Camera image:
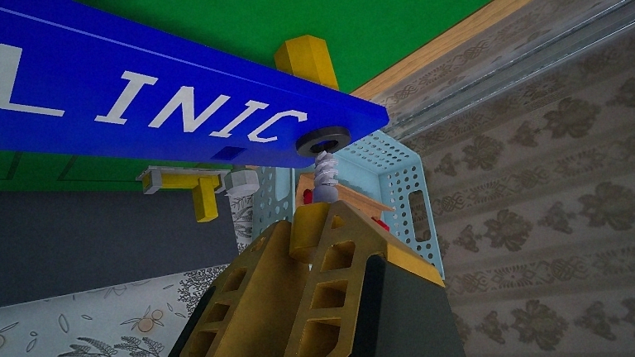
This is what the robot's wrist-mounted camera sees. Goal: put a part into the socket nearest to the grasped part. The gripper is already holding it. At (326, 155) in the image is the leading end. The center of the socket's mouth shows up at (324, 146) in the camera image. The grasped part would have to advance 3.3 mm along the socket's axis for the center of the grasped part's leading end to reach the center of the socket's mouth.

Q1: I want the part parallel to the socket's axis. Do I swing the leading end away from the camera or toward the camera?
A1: toward

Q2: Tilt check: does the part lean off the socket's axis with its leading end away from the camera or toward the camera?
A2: away

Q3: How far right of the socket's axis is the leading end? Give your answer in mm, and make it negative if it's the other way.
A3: 0.0

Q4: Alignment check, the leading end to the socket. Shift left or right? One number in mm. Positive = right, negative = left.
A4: 0.0

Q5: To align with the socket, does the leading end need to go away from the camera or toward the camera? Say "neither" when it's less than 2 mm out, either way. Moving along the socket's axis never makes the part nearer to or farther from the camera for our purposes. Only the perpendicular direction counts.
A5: toward

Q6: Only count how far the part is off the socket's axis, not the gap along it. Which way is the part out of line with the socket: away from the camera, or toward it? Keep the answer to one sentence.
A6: It is out of line away from the camera.

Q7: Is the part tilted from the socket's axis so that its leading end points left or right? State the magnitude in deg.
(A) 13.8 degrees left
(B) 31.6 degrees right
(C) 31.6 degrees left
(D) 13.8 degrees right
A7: D

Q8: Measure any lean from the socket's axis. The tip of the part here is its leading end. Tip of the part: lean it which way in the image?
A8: Left

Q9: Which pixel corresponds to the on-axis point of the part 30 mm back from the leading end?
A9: (324, 219)

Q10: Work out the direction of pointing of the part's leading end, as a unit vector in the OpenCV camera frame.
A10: [0.04, -0.87, 0.50]

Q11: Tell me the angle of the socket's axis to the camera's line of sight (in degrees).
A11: 70.8 degrees

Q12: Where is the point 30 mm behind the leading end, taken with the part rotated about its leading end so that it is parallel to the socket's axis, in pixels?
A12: (344, 222)

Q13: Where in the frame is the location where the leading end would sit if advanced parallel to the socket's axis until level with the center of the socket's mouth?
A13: (325, 148)
